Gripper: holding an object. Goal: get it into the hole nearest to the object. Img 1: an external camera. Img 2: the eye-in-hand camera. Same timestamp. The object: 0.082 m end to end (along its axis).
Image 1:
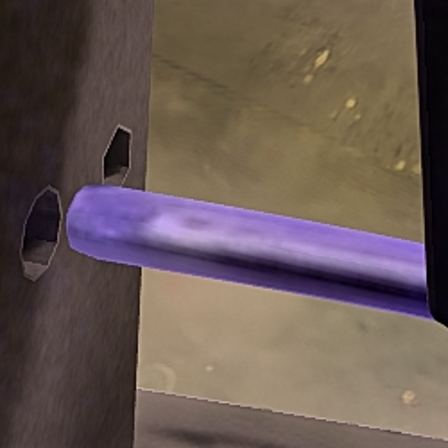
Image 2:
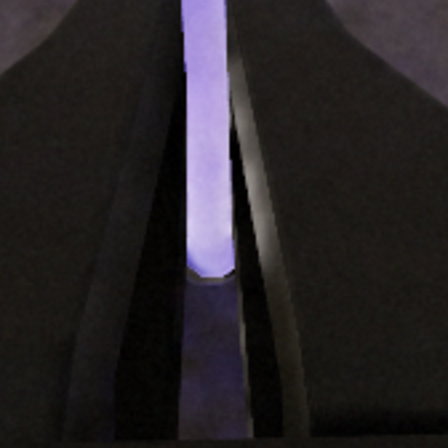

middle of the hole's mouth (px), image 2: (210, 243)

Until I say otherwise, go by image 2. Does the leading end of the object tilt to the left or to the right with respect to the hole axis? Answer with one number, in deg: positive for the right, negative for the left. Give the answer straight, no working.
-1
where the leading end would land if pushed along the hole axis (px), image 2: (214, 268)

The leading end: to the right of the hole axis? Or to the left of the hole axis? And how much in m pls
0.000 m
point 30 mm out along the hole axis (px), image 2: (197, 61)
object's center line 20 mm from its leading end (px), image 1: (292, 261)
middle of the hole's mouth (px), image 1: (41, 233)
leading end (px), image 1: (72, 216)
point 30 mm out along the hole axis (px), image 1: (367, 297)
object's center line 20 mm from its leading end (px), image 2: (206, 133)
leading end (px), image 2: (213, 252)

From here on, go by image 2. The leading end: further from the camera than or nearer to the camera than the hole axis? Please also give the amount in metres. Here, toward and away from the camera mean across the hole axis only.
0.003 m nearer
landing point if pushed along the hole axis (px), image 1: (39, 209)
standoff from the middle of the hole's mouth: 0.003 m

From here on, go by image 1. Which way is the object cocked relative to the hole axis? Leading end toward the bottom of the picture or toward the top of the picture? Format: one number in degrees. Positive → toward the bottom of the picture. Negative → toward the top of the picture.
0
